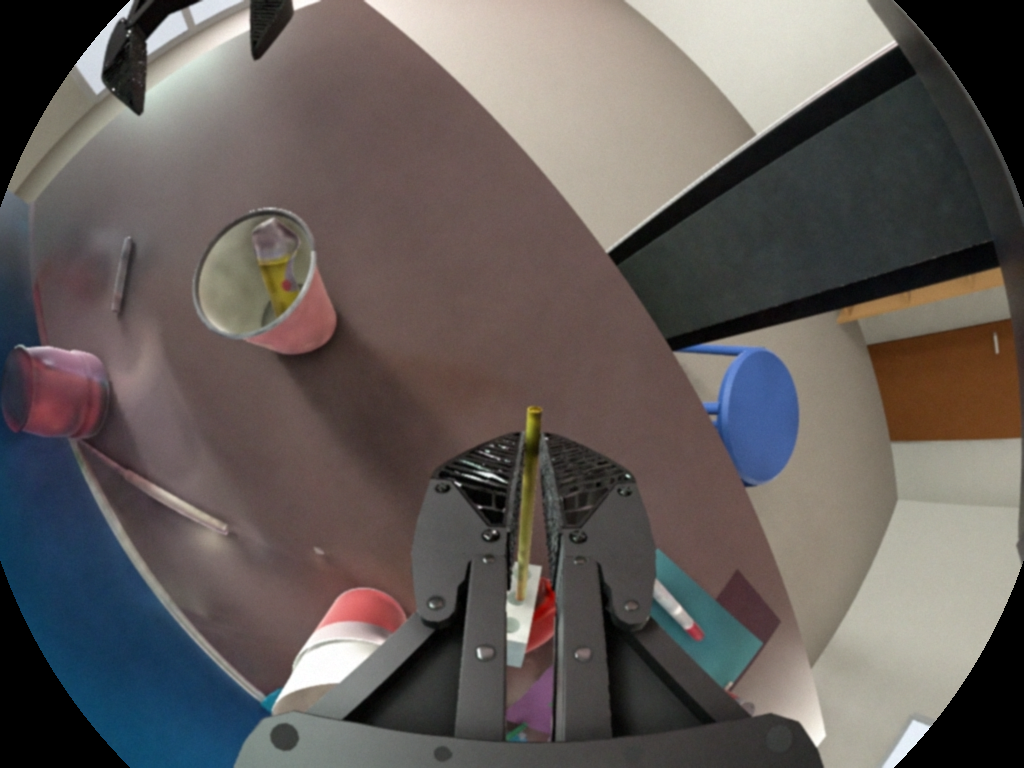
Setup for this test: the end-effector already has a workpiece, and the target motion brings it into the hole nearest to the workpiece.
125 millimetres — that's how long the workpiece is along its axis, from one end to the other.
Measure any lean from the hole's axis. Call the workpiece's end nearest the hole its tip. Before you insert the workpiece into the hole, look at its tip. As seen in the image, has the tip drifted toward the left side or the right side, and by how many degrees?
The right side, 3 degrees

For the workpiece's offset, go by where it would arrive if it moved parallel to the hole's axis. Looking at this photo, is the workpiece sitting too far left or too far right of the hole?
It's sitting too far right.

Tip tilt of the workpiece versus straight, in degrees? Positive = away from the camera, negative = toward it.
+2°
